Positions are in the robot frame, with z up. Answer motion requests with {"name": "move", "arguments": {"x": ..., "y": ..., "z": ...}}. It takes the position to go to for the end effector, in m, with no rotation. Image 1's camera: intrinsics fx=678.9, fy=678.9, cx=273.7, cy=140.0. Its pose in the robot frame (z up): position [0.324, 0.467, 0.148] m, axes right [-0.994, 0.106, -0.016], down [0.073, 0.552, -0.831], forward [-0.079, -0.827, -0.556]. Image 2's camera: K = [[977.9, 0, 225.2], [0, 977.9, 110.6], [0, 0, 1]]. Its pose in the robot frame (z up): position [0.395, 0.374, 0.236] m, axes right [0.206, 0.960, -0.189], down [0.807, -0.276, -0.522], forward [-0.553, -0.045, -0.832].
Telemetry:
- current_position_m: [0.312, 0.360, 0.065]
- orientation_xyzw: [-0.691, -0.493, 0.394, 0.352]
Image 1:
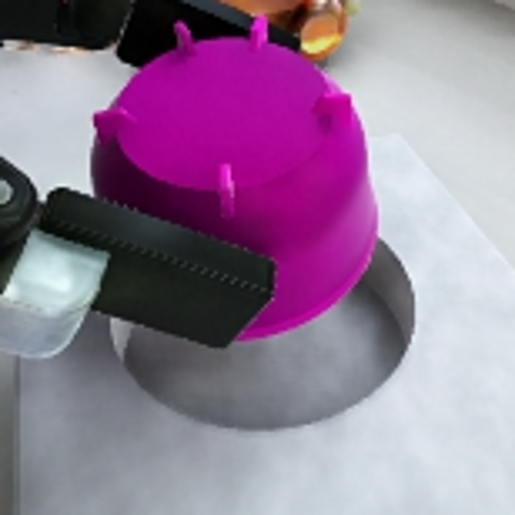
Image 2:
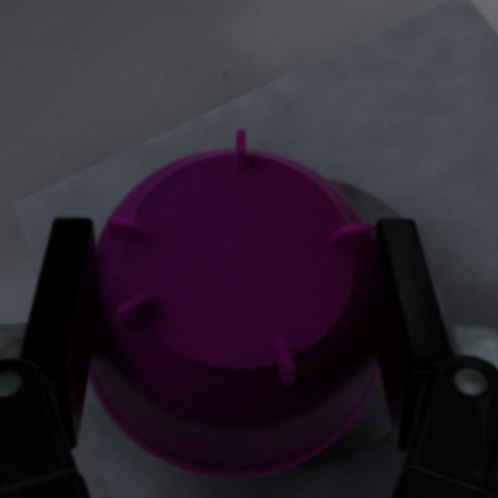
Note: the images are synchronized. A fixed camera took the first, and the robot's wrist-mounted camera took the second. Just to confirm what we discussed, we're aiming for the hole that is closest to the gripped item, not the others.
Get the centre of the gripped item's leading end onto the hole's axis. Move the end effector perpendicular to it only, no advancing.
{"name": "move", "arguments": {"x": 0.308, "y": 0.371, "z": 0.065}}
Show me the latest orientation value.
[-0.691, -0.493, 0.394, 0.352]
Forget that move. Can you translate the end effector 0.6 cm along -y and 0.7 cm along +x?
{"name": "move", "arguments": {"x": 0.319, "y": 0.354, "z": 0.065}}
